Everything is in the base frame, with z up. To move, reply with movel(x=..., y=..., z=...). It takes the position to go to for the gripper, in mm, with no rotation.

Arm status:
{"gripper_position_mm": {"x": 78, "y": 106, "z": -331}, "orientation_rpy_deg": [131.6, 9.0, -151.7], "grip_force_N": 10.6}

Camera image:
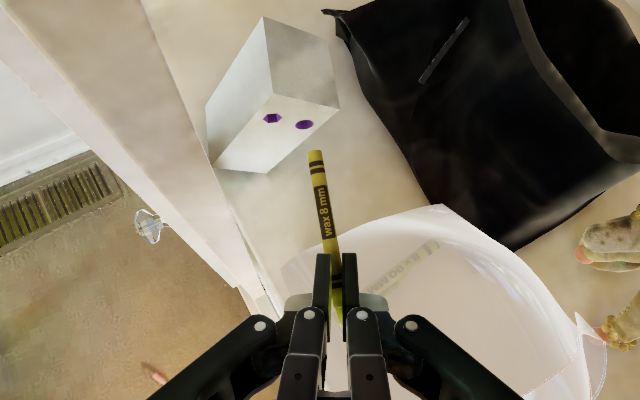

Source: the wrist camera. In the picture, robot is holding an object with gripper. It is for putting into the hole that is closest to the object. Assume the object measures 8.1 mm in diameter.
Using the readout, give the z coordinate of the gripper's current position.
-331 mm
